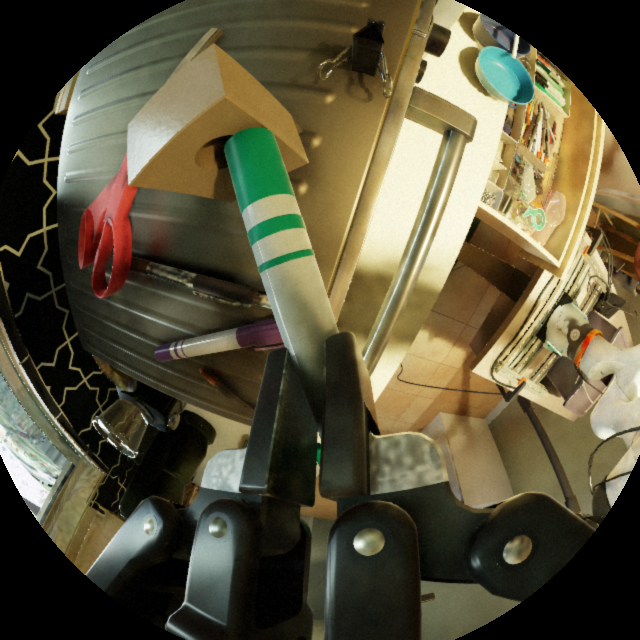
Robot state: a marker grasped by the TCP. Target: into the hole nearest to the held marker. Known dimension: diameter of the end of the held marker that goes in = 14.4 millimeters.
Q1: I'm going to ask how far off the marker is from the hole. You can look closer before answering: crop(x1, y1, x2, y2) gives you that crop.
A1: crop(150, 100, 410, 360)
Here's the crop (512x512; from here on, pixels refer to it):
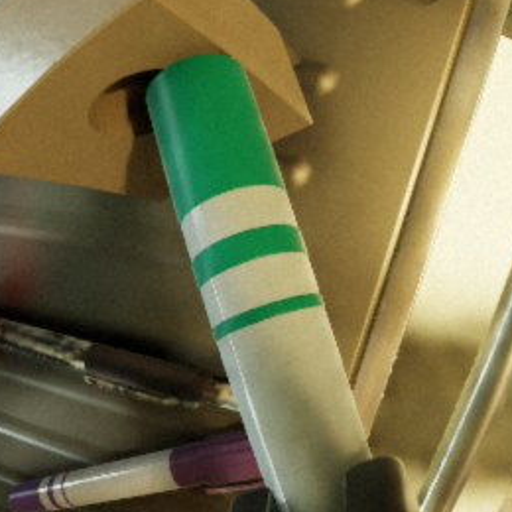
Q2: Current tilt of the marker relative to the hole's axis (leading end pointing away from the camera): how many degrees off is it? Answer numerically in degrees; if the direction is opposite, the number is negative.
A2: 1
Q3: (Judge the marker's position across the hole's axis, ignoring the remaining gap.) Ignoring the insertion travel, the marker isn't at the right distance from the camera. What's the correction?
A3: Move it farther from the camera.
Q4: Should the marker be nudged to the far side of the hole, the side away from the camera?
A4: Yes
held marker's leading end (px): [195, 84]
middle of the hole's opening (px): [145, 105]
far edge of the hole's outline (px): [155, 132]
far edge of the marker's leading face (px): [199, 109]
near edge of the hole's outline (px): [134, 73]
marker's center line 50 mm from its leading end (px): [300, 415]
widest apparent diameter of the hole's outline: 119 px
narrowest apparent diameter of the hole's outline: 61 px
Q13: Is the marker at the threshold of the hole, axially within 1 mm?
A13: yes
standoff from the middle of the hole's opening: 0.000 m
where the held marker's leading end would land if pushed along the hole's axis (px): [195, 83]
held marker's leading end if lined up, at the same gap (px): [146, 106]
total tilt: 1°
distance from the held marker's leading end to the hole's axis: 0.008 m
